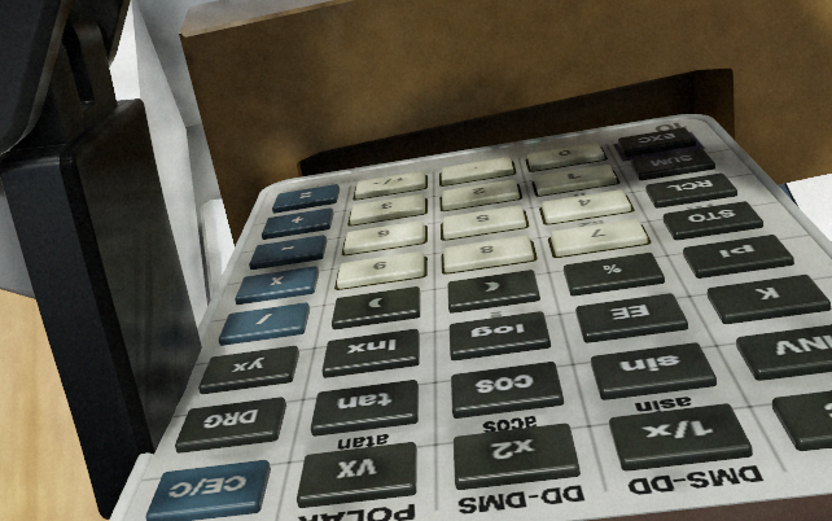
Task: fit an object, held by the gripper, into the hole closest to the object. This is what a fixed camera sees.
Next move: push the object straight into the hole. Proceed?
Not yet. Tilt the object's back end 9° right, pivoting on its leading end. Move the object 8.2 mm right. Then guide it straight in.

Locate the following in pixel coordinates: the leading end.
(482,178)

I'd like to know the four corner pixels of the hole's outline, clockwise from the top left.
(294,157), (731,62), (736,150), (314,242)

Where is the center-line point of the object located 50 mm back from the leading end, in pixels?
(503,318)

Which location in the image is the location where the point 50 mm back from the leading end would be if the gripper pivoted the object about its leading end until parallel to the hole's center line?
(572,315)

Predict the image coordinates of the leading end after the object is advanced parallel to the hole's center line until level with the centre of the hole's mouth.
(470,161)
